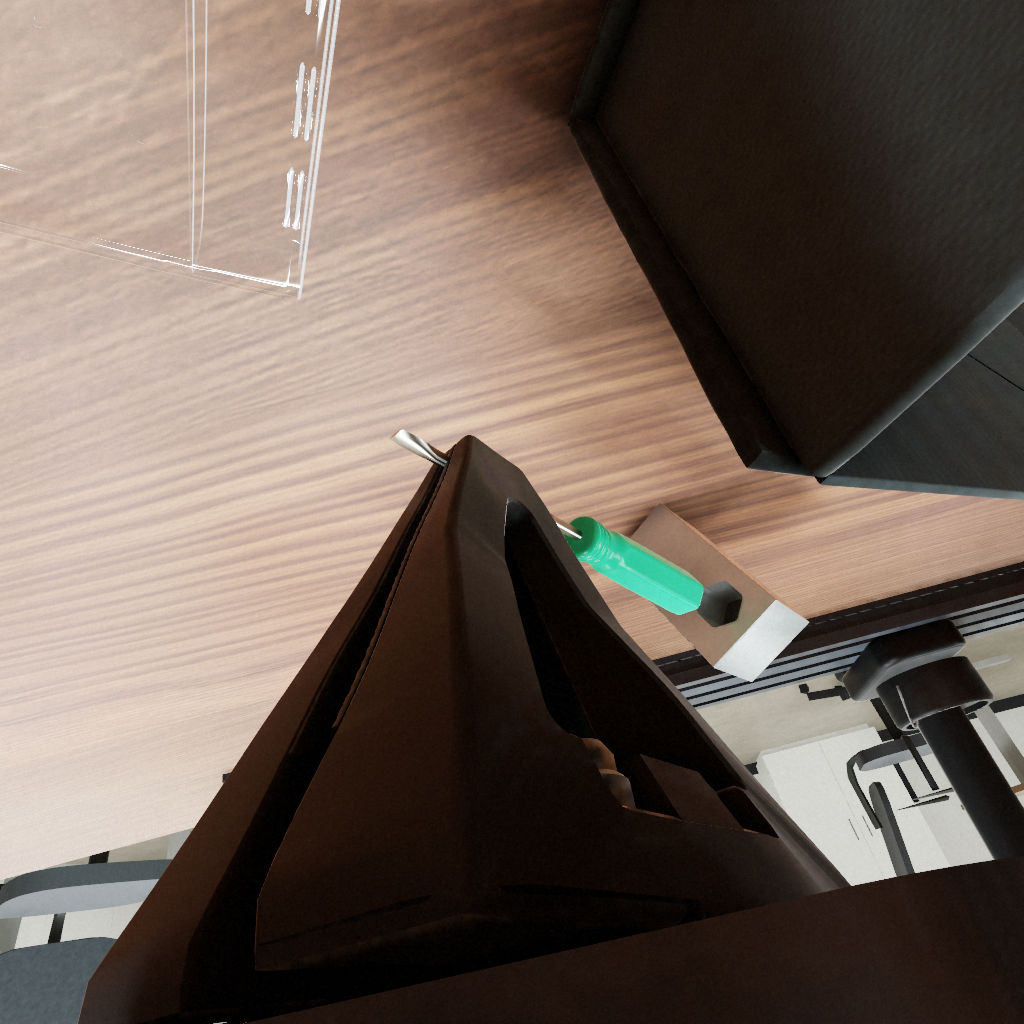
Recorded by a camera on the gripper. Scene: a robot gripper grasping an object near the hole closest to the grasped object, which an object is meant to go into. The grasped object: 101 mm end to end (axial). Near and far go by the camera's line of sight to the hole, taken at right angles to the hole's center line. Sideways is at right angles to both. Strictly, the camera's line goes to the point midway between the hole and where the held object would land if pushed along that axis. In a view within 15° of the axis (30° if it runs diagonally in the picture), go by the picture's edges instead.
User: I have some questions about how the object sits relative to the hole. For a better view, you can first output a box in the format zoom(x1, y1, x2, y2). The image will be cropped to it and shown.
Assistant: zoom(570, 510, 780, 720)
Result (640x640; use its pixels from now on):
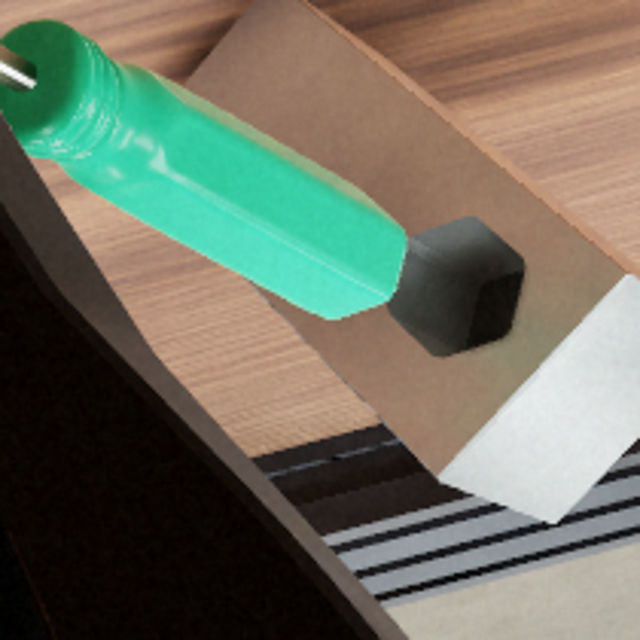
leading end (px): (358, 262)
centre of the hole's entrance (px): (454, 286)
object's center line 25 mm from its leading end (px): (216, 184)
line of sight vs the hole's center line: 26°
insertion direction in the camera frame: [0.65, 0.34, 0.68]
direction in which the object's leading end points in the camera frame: [0.65, 0.35, 0.68]
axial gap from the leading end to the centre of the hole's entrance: 21.4 mm
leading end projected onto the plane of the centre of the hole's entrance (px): (458, 316)
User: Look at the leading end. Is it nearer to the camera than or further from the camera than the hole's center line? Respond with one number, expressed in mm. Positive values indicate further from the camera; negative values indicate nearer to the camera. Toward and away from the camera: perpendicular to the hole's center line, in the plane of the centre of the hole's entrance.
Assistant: -1.7
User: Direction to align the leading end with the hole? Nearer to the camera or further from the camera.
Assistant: further
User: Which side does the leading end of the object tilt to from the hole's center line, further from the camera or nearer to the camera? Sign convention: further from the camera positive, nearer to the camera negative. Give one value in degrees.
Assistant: 0
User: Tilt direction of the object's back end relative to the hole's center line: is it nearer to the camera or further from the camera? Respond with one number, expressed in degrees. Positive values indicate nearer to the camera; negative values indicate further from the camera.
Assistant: 0
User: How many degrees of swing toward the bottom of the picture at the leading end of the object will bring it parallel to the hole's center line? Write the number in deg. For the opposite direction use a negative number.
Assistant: 0
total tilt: 1°
